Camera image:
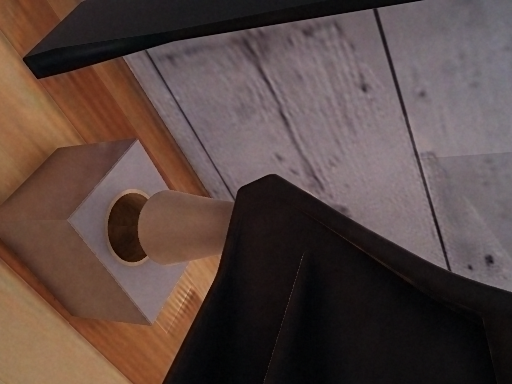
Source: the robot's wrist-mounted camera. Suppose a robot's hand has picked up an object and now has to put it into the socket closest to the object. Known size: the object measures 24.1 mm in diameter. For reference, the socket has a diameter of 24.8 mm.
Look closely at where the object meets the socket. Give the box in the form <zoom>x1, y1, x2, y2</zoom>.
<zoom>10, 70, 320, 380</zoom>
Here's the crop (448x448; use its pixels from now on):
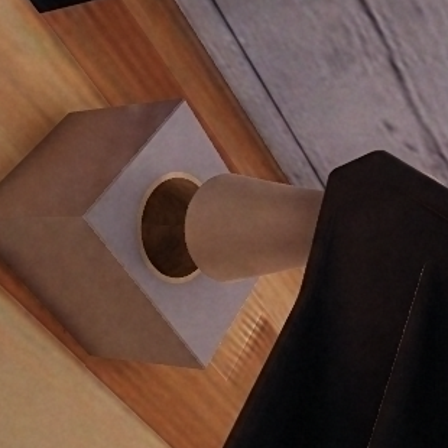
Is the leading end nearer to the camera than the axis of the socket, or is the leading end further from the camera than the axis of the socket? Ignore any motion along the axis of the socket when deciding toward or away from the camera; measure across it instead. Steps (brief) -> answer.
Leading end at (228, 227), socket at (179, 227)
Gap along the axis ≈ 23.2 mm
Pushed straight in, it lands at (153, 228)
Its miss has a component of 25.5 px nearer to the camera
Scale that way ≈ 3.02 px/mm
Offset = 25.5 / 3.02 = 8.4 mm
Answer: Nearer
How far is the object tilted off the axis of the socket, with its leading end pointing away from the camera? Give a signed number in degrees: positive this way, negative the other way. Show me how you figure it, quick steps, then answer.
If it were straight, the object would be seen about 49° from end-on
It's seen about 39° from end-on
Its rear end leans 49 - 39 = 10° nearer to the camera, so its leading end points further from the camera
Answer: 10
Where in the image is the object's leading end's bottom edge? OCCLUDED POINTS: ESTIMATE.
(228, 282)
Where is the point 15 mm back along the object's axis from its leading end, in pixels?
(273, 227)
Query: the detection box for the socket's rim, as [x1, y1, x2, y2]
[141, 177, 213, 277]
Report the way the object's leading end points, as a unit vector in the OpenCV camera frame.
[-0.75, 0.05, 0.66]
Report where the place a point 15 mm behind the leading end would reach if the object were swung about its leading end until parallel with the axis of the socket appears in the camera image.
(282, 227)
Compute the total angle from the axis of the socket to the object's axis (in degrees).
10
